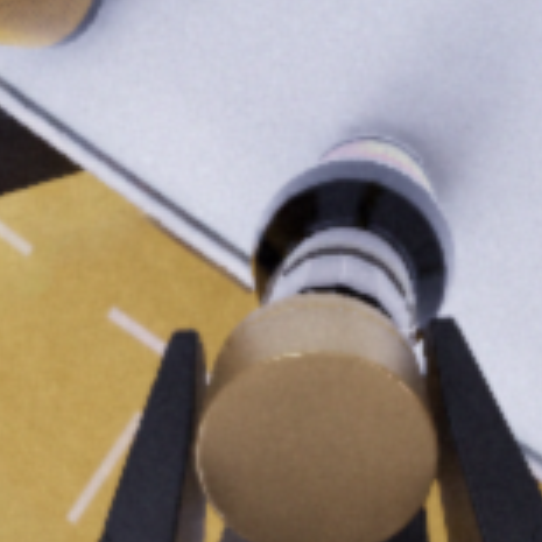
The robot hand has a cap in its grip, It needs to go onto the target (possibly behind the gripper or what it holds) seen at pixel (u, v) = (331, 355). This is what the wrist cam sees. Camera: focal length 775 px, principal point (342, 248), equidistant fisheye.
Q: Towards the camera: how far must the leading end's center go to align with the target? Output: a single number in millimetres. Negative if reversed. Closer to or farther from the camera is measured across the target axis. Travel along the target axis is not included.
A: 0.5

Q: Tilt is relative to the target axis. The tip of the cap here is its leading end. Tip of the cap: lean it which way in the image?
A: Right

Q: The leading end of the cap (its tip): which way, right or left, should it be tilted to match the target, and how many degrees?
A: Right, 6.3°
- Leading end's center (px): (317, 392)
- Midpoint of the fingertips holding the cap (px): (301, 333)
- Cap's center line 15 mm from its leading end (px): (320, 434)
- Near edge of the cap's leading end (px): (334, 291)
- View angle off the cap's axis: 26.7°
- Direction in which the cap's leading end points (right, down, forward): [-0.06, -0.28, 0.96]
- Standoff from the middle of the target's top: 19.3 mm
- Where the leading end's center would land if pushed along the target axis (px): (323, 356)
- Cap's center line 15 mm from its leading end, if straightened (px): (310, 428)
